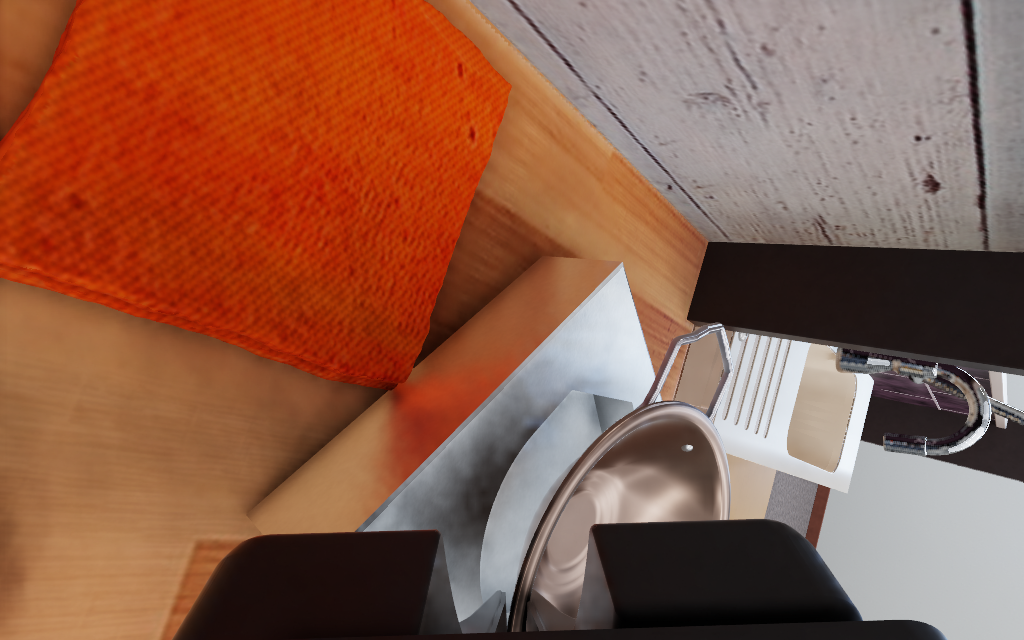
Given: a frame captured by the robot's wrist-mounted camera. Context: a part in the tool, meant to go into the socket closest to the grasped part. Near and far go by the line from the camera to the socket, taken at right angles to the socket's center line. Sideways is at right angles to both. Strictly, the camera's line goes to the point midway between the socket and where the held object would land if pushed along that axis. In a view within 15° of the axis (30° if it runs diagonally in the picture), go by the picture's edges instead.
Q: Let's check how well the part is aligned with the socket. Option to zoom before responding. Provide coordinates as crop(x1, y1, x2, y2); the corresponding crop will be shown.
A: crop(350, 220, 770, 640)
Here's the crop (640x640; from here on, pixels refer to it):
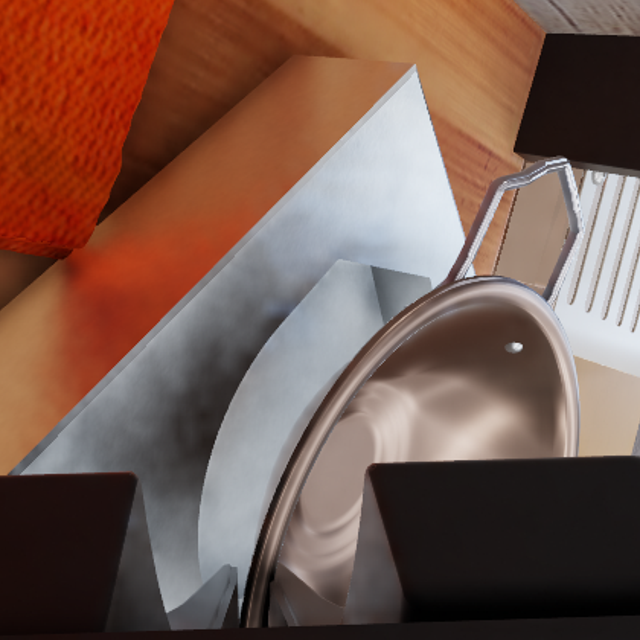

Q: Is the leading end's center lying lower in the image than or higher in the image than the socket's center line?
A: Lower

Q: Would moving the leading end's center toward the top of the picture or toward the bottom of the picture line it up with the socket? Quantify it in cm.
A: 0.39 cm up

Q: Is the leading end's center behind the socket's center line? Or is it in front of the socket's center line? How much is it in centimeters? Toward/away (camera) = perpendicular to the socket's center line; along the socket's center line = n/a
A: 0.40 cm in front

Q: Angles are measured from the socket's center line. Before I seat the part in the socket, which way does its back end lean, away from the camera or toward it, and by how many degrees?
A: Toward the camera, by 4 degrees.

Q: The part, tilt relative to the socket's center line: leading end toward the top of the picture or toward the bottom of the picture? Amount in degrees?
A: 1° up

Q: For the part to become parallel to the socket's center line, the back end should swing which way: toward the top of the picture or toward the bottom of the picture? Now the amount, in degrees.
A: 1° up

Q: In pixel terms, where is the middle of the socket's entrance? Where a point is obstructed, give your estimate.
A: [340, 453]

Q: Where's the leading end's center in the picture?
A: [335, 471]

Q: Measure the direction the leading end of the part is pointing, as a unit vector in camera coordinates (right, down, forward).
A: [-0.64, -0.12, 0.75]

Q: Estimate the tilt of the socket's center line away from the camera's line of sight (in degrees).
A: 57

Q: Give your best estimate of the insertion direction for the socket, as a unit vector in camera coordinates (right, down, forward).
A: [-0.69, -0.14, 0.71]

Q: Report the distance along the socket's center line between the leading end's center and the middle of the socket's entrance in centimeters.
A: 0.34 cm

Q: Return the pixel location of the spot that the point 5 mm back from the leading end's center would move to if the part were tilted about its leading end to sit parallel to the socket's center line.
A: [353, 481]

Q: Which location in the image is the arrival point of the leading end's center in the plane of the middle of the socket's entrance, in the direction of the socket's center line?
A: [324, 465]
